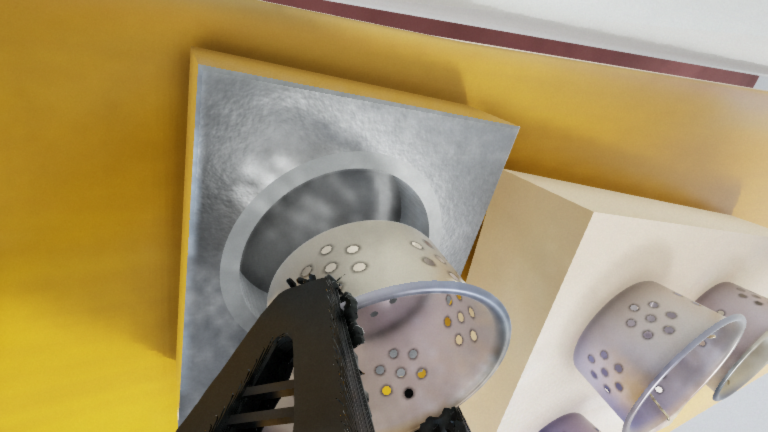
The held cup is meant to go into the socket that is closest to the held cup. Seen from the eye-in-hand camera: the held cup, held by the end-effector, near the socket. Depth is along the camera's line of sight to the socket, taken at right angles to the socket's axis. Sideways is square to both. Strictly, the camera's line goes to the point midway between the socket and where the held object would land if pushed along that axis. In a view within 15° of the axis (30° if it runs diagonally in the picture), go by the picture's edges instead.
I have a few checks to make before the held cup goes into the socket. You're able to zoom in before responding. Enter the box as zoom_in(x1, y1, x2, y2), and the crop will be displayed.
zoom_in(160, 72, 520, 432)
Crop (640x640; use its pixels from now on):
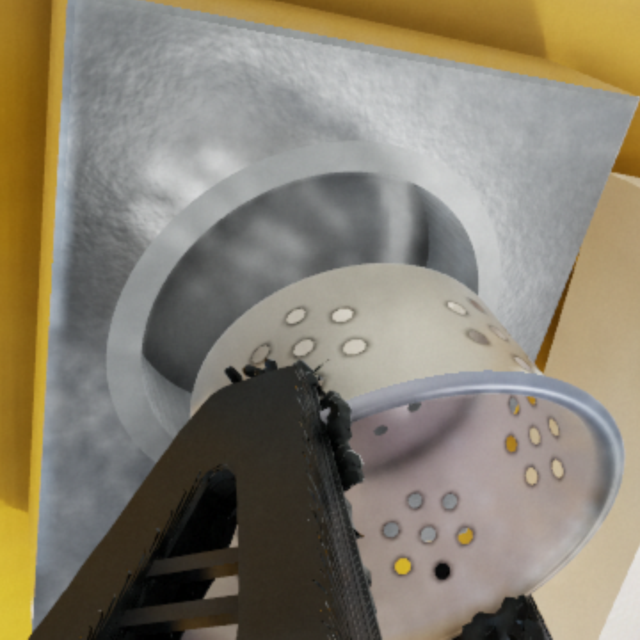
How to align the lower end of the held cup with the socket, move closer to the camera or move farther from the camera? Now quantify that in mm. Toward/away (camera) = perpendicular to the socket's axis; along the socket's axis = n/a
9 mm closer
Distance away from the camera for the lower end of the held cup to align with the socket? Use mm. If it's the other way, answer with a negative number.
-9
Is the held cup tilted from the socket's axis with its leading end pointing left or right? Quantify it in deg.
10 deg right
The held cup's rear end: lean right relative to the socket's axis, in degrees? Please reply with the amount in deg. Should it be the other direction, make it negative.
-10
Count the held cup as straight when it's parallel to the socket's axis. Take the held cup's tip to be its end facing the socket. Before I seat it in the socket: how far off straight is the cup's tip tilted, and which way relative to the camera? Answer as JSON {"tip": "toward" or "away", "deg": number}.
{"tip": "toward", "deg": 2}
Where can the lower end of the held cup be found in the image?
(351, 382)
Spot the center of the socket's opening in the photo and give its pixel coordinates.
(327, 336)
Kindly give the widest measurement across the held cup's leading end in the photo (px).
312
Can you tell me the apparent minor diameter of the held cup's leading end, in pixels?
208
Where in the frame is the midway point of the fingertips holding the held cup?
(391, 480)
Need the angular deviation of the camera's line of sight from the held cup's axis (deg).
49
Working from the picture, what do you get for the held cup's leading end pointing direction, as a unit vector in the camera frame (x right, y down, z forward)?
[-0.30, -0.58, 0.76]
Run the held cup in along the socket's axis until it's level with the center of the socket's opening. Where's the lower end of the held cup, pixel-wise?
(341, 366)
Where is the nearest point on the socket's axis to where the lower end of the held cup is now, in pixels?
(337, 352)
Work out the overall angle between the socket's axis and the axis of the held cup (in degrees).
10
